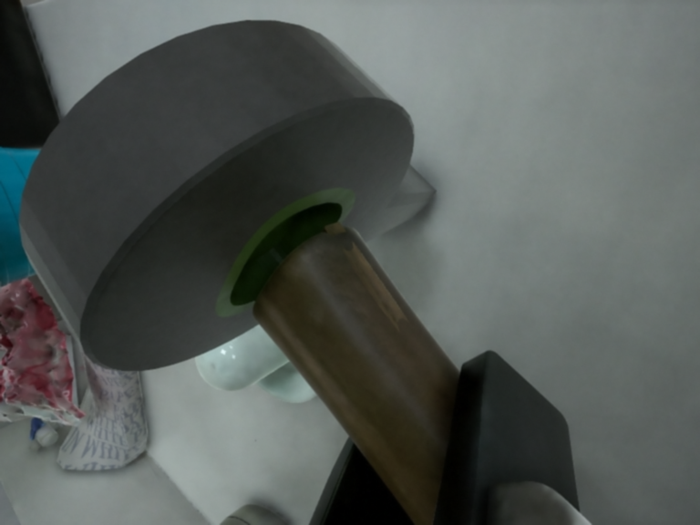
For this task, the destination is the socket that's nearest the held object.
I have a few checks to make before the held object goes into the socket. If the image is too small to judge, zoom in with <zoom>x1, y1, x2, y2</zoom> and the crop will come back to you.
<zoom>130, 110, 490, 470</zoom>
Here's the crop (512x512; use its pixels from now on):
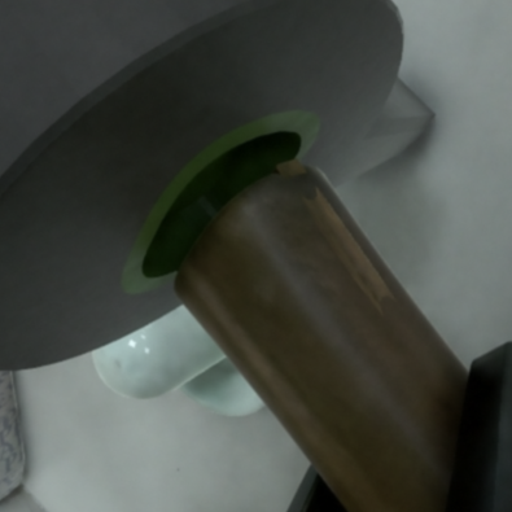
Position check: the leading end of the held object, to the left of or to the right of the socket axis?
Right
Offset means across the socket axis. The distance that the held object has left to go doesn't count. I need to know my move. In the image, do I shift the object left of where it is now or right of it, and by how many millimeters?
Left of it, 0.6 mm
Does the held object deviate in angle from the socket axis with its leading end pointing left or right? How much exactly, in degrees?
1° right
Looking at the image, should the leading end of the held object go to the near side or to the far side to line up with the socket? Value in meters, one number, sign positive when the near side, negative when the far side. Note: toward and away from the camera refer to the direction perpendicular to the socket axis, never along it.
+0.0030
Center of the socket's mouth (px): (223, 208)
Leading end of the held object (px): (241, 224)
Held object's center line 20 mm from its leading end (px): (312, 313)
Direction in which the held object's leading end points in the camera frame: [-0.63, -0.75, 0.21]
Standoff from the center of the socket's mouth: 0.0032 m
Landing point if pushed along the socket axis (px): (230, 210)
